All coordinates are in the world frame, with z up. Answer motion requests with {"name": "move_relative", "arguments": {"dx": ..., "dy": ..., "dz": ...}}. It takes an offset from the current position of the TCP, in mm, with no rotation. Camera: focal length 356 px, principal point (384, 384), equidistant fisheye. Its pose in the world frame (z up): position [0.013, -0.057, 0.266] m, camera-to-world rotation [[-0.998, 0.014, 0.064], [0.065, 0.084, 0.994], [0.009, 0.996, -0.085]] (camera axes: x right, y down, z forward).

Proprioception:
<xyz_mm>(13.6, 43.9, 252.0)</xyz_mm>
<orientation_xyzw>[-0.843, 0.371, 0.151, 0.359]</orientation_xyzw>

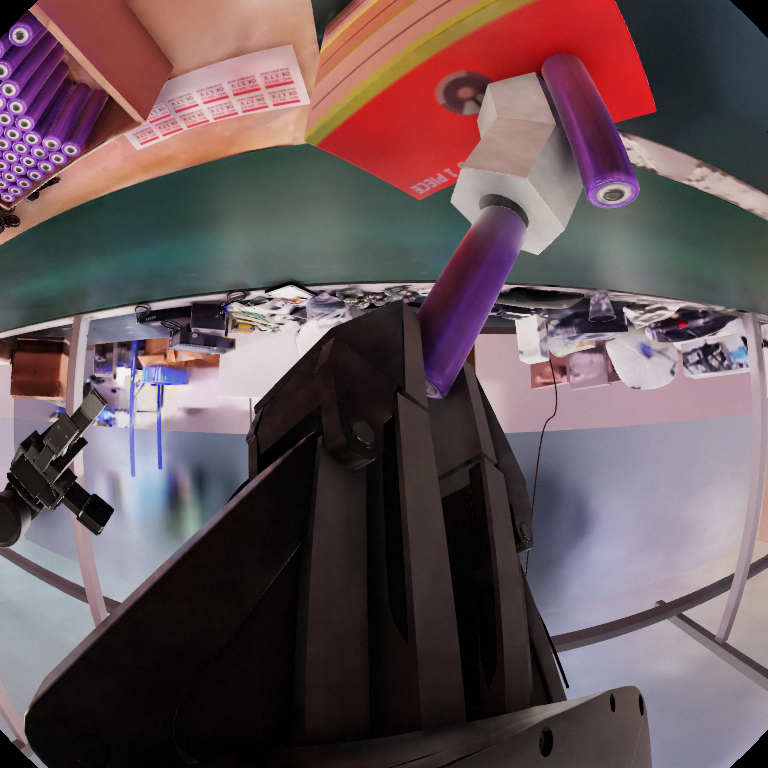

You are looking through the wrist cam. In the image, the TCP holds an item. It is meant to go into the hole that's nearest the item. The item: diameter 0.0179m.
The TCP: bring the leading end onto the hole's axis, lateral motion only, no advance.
{"name": "move_relative", "arguments": {"dx": 1.6, "dy": 1.8, "dz": -1.0}}
